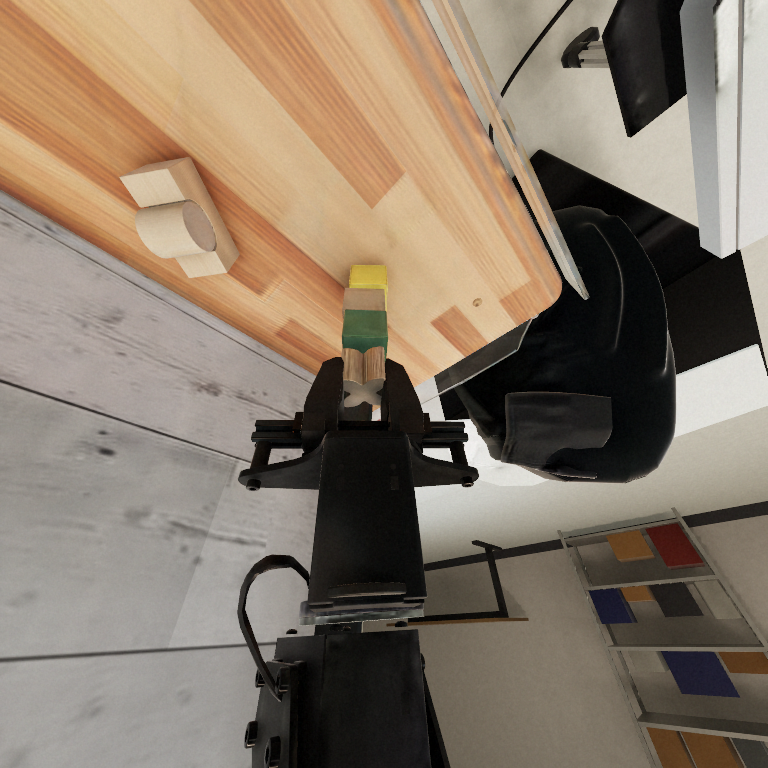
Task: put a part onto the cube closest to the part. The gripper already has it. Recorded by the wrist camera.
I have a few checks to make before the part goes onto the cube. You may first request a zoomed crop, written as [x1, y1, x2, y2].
[290, 290, 420, 420]
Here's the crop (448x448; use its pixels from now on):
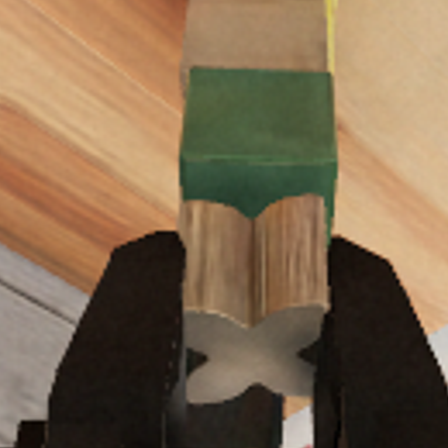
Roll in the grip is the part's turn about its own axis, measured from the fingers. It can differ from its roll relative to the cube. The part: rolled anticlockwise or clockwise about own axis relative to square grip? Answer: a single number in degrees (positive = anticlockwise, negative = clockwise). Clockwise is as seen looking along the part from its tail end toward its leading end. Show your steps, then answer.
Across its leading end, its midline runs from (185,251) to (326,244)
Square in the fingers, that would run from (184,244) to (326,250)
So it's rolled about 7° anticlockwise
So: 7
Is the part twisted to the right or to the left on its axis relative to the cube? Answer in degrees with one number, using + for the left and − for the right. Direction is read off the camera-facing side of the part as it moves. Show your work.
Across its leading end, its midline runs from (185,251) to (326,244)
Matched to the cube, that would run from (184,246) to (326,249)
So it's rolled about 6° to the left
So: 6
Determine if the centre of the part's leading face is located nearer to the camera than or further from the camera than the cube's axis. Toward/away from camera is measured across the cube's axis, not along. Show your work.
Leading end at (255,247), cube at (257,220)
Gap along the axis ≈ 13.2 mm
Pushed straight on, it lands at (257,197)
Its miss has a component of 22.7 px nearer to the camera
Scale that way ≈ 4.04 px/mm
Offset = 22.7 / 4.04 = 5.6 mm
So: Nearer
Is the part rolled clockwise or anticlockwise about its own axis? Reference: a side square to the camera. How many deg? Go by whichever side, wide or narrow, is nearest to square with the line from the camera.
Anticlockwise, 6°
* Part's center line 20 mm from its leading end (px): (253,336)
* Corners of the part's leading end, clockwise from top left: (174,199), (323,192), (328,290), (195,297)
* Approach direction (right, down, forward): [-0.03, -0.75, 0.66]
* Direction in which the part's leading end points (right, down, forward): [-0.03, -0.76, 0.65]
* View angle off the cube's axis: 43°
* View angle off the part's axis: 45°
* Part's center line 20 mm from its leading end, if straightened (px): (253,334)
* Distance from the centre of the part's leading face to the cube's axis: 5.6 mm
